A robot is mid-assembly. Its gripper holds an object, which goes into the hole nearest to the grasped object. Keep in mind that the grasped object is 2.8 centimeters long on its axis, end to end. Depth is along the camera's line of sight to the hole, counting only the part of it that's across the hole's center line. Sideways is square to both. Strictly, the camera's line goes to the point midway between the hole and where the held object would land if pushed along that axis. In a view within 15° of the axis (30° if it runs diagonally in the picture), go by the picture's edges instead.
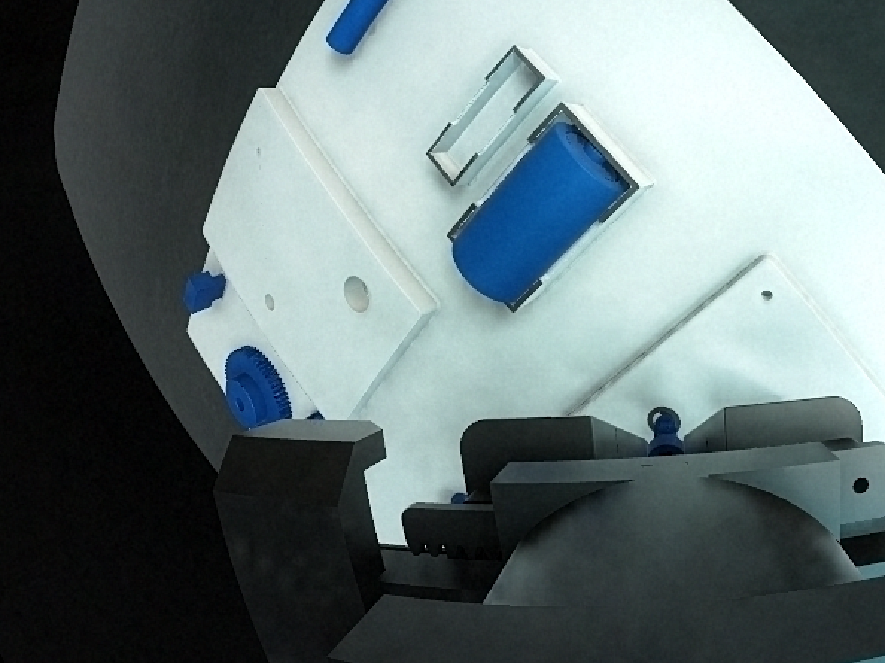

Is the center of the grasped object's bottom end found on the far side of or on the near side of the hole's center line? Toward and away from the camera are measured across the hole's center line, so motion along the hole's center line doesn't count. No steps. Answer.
Near side
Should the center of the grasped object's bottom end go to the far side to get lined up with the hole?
Yes
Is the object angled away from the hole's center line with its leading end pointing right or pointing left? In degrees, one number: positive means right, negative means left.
-10
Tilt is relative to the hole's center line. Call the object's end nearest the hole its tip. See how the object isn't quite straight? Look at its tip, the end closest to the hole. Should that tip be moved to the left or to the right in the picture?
Right
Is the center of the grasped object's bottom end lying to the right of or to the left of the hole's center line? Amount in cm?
Right, 0.09 cm
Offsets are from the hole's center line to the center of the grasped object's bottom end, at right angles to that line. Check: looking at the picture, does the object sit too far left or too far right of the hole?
Too far right
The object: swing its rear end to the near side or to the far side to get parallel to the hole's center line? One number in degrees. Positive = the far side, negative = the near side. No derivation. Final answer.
9
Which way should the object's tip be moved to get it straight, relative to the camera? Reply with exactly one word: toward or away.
toward
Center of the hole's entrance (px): x=663, y=421
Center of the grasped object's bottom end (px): x=665, y=424
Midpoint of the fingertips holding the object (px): x=670, y=452
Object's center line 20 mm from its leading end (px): x=666, y=449
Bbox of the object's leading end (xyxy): [654, 414, 676, 434]
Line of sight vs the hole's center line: 32°
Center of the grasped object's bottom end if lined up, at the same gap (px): x=659, y=431
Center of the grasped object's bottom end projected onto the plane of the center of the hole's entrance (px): x=669, y=415
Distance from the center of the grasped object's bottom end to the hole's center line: 0.38 cm
